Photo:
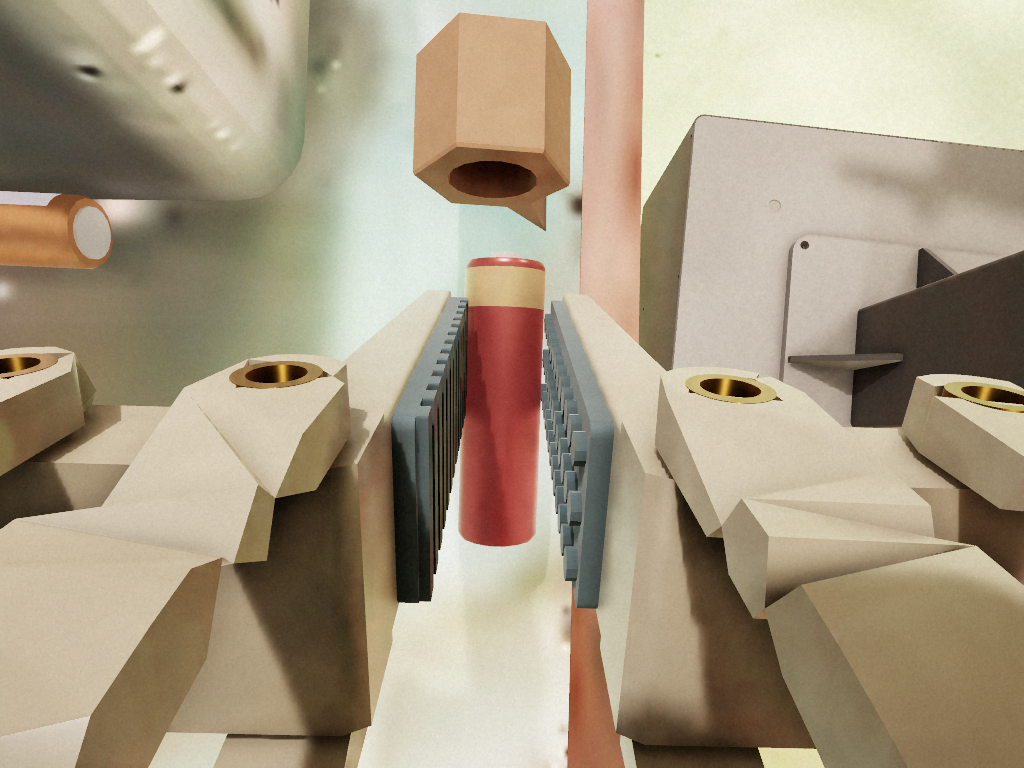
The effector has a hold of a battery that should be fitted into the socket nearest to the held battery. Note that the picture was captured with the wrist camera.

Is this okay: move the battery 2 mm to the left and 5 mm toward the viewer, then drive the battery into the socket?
No. Tilt the battery's rear end 8 degrees toward the viewer, pivoting on its leading end. Then make that move, and slide it straight in.
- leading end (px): [506, 253]
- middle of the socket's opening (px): [492, 180]
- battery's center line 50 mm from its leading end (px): [496, 537]
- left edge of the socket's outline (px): [447, 179]
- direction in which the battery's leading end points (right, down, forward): [0.03, -1.00, -0.05]
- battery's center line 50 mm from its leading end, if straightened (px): [500, 546]
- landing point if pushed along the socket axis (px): [507, 193]
